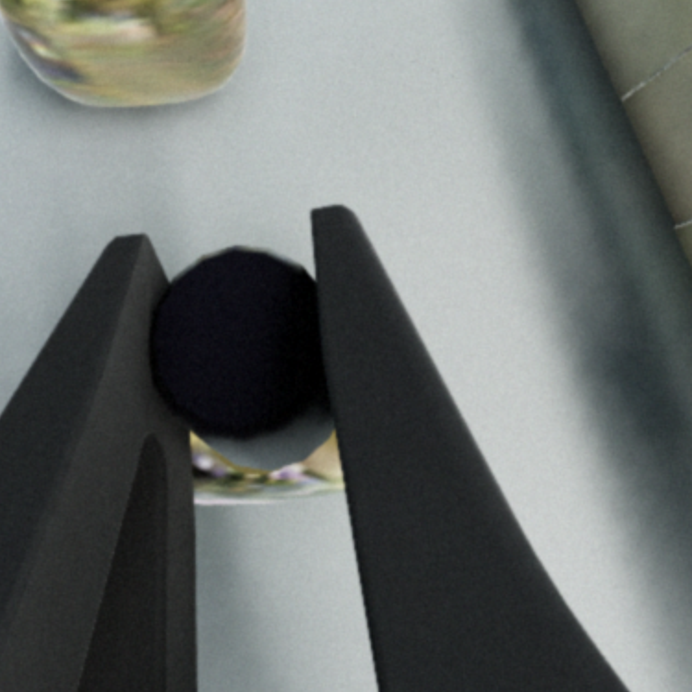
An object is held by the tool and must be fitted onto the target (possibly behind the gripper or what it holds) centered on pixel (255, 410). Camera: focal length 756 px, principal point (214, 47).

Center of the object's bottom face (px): (265, 378)
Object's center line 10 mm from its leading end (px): (245, 347)
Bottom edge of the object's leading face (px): (264, 471)
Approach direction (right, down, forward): [0.05, 0.41, 0.91]
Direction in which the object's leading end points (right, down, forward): [0.21, 0.59, 0.78]
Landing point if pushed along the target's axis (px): (264, 379)

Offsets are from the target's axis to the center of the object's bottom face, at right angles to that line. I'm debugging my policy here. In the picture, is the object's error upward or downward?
Upward

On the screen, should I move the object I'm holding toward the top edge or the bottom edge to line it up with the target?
bottom

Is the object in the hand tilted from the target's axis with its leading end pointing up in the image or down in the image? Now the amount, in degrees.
13° down

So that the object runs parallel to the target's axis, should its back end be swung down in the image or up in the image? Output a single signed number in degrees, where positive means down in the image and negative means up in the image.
13

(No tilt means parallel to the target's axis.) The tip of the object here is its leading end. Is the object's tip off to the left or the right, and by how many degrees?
The right, 10°
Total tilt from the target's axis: 16°
